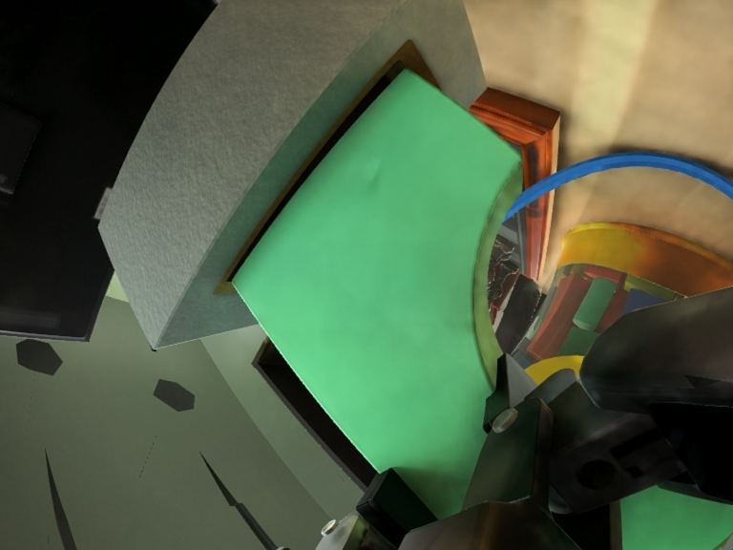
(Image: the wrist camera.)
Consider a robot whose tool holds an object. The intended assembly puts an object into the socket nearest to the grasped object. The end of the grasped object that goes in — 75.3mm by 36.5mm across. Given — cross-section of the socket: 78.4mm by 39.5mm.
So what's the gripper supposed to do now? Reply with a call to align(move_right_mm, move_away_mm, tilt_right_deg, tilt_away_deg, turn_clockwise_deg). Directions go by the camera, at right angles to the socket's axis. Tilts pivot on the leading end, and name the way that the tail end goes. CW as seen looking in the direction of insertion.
align(-0.1, 2.0, 0, 2, -1)
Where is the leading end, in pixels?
[339, 191]
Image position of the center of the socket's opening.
[336, 188]
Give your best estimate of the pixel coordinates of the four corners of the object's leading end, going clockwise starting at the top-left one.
[403, 64], [438, 119], [299, 278], [229, 281]
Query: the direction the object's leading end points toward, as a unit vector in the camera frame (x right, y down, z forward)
[-0.64, -0.72, 0.28]
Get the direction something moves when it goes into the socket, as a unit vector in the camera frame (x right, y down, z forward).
[-0.65, -0.72, 0.25]
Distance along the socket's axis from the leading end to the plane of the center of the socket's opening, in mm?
2.3 mm
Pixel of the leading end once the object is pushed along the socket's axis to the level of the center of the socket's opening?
[334, 186]
